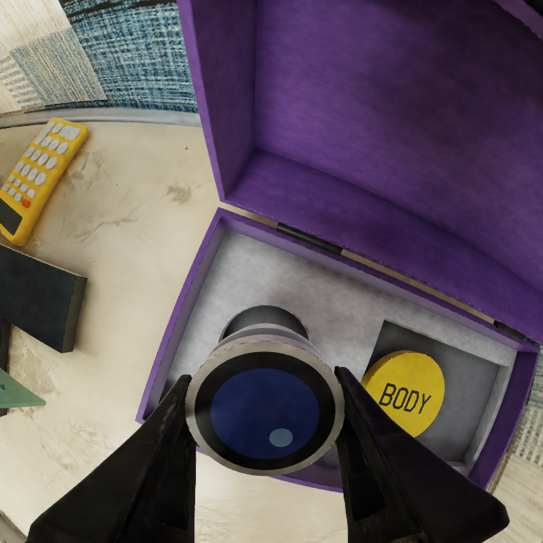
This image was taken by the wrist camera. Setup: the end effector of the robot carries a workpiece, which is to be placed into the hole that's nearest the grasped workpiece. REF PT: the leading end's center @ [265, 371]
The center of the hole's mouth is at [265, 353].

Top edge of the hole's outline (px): [265, 304]
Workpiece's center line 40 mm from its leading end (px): [265, 409]
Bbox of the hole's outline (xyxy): [217, 305, 313, 398]
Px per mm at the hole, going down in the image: 1.7
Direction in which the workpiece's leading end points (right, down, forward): [-0.01, 0.02, 1.00]

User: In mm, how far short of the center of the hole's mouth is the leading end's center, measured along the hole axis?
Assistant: Can't tell exactly when looking along the axis: probably 18 to 35 mm. A side view would help.
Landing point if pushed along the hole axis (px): [265, 361]
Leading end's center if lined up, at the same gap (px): [266, 361]

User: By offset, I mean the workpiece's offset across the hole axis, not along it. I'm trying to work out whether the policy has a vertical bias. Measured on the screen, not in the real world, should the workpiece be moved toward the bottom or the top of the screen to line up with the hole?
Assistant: Top

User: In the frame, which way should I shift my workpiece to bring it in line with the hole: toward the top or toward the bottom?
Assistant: top

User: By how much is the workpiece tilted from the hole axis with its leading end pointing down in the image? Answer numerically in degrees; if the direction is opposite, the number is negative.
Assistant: -7

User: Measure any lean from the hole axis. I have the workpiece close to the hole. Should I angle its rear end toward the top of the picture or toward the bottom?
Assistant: Top
